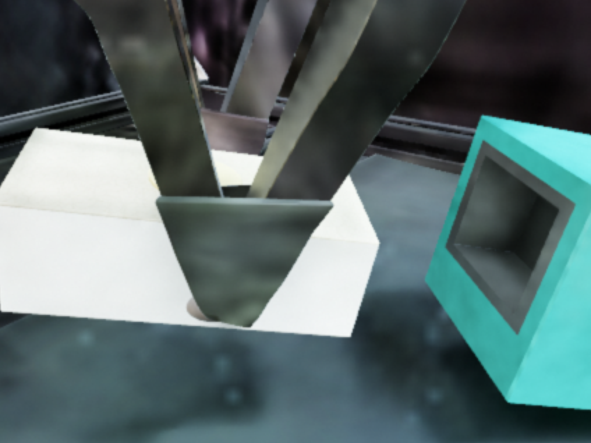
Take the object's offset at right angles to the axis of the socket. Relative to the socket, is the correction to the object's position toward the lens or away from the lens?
Toward the lens
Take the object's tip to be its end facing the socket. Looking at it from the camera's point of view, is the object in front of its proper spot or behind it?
behind
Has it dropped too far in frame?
Yes
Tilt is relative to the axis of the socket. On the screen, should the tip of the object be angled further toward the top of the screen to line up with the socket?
No
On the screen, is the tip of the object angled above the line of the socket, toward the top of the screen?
Yes
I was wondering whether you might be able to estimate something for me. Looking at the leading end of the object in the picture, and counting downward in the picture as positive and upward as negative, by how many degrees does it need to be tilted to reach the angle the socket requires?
+2°
